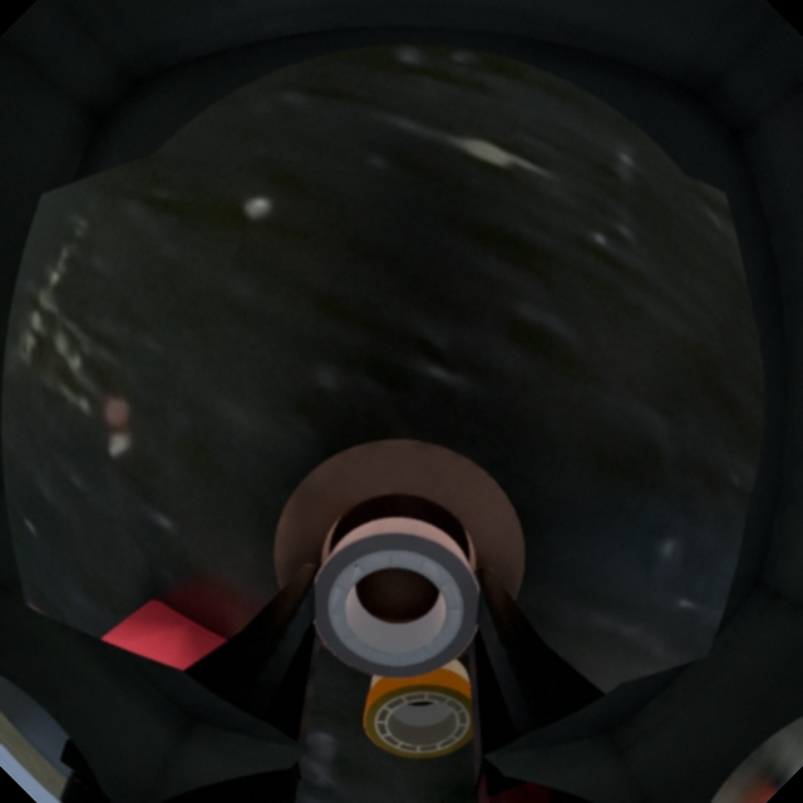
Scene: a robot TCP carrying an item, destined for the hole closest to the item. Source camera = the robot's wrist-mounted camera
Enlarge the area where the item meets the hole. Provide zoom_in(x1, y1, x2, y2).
zoom_in(280, 430, 560, 710)
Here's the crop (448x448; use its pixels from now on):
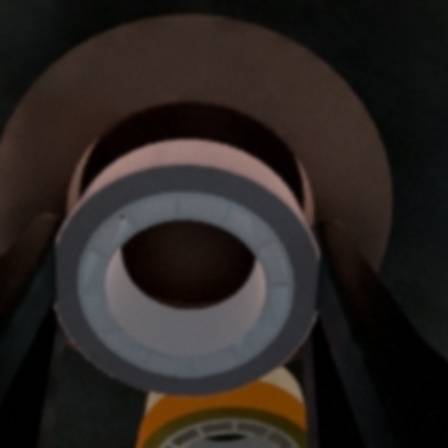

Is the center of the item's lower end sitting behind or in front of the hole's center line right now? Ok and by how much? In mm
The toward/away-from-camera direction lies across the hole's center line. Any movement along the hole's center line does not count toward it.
behind, 6 mm
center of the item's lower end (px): (188, 251)
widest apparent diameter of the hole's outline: 246 px
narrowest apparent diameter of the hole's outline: 224 px
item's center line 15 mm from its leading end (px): (185, 285)
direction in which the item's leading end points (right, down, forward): [0.02, 0.11, 0.99]
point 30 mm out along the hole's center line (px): (182, 291)
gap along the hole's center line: 1 mm
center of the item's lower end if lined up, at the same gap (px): (189, 222)
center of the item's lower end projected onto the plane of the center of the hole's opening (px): (188, 250)
